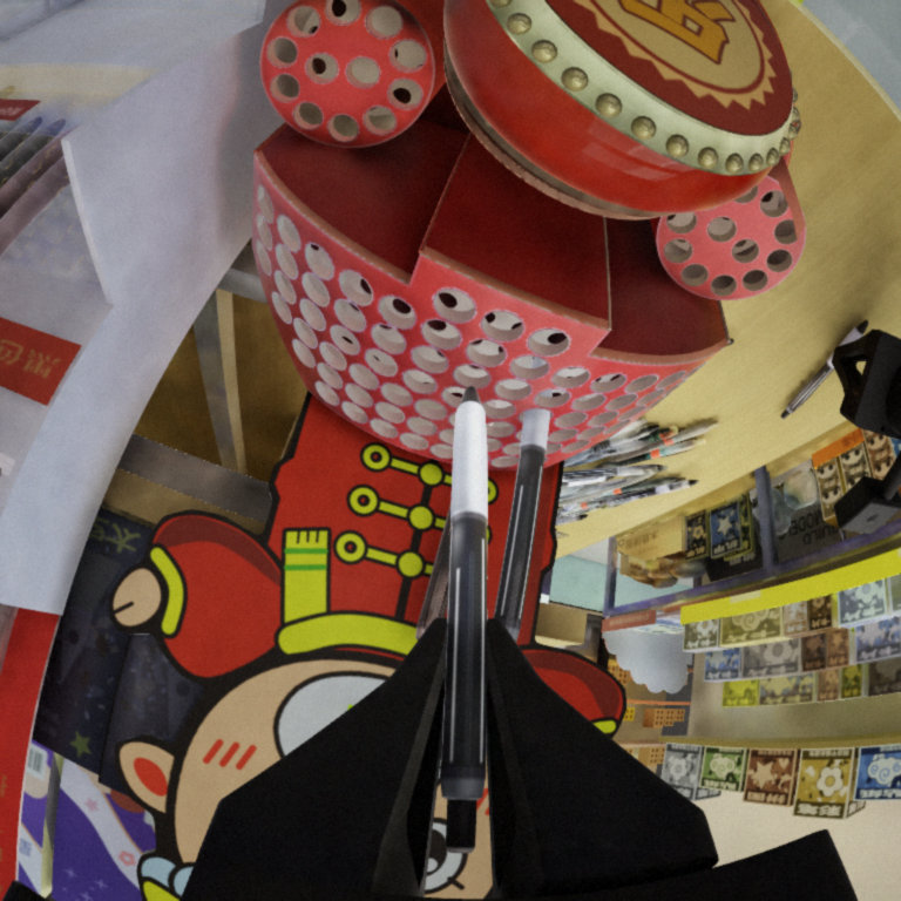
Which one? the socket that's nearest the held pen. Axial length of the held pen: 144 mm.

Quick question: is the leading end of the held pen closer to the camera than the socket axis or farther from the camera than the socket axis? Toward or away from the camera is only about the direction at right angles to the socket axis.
farther
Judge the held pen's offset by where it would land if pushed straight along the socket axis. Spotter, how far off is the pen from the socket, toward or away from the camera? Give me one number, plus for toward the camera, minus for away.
-3.0 mm
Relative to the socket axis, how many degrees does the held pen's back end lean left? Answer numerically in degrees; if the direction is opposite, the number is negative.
-7.0
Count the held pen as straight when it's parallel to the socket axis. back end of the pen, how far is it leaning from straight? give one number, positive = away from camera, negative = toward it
-13.9°
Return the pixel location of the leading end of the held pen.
(470, 388)
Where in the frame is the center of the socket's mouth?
(471, 376)
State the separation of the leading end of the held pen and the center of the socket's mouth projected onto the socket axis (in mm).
3.1 mm
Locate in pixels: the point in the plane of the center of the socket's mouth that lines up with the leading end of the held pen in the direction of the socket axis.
(472, 381)
